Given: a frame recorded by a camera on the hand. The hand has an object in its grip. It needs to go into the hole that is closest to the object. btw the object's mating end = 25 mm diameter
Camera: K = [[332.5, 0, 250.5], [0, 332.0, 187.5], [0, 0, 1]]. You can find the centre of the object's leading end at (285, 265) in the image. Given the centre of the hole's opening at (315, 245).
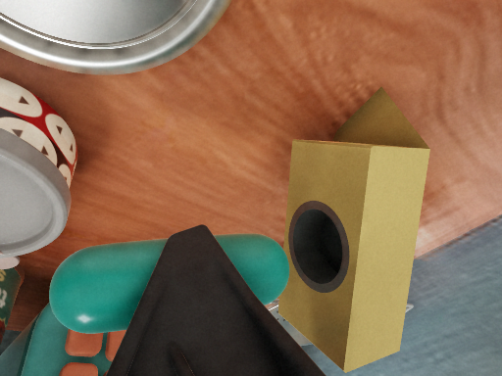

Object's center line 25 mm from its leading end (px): (217, 273)
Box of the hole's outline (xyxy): [293, 209, 342, 283]
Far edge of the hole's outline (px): (294, 249)
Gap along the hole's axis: 15.5 mm
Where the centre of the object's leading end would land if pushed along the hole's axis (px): (318, 259)
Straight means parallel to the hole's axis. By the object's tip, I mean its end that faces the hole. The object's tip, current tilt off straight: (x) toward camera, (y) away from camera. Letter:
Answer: x
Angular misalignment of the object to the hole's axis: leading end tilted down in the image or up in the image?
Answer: Down
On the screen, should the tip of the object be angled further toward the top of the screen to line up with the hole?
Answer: Yes
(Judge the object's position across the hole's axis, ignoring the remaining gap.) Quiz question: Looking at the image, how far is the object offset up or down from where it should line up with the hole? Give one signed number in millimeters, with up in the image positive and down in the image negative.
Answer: -5.2 mm
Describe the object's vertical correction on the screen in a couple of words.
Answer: Move it up
